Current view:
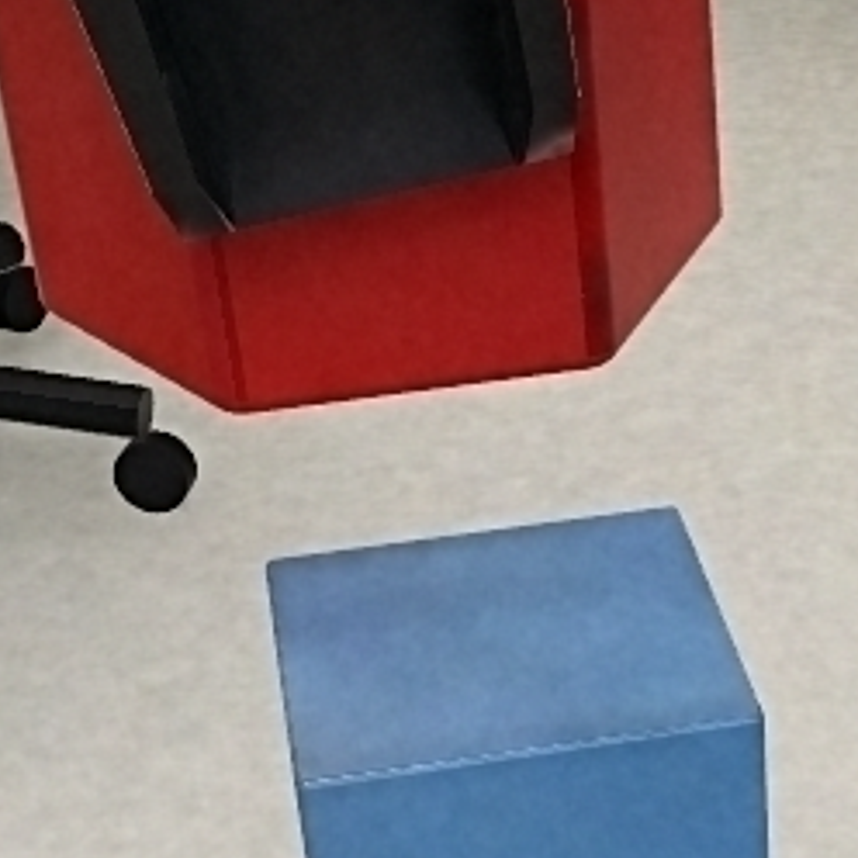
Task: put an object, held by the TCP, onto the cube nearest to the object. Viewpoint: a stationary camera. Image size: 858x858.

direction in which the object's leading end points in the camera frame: [0.05, 0.85, 0.53]
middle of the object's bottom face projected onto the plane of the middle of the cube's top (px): (427, 589)

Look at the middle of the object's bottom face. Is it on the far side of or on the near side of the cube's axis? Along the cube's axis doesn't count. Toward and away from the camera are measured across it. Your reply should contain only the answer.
far side
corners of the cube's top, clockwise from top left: (260, 557), (679, 500), (770, 715), (291, 786)

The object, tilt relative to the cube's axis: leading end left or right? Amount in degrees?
right, 1°
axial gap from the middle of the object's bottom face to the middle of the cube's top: 24.5 mm

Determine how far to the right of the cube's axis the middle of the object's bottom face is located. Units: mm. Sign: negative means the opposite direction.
-4.8

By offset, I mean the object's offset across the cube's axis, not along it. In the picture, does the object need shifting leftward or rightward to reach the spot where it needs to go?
It needs shifting rightward.
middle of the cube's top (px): (501, 631)
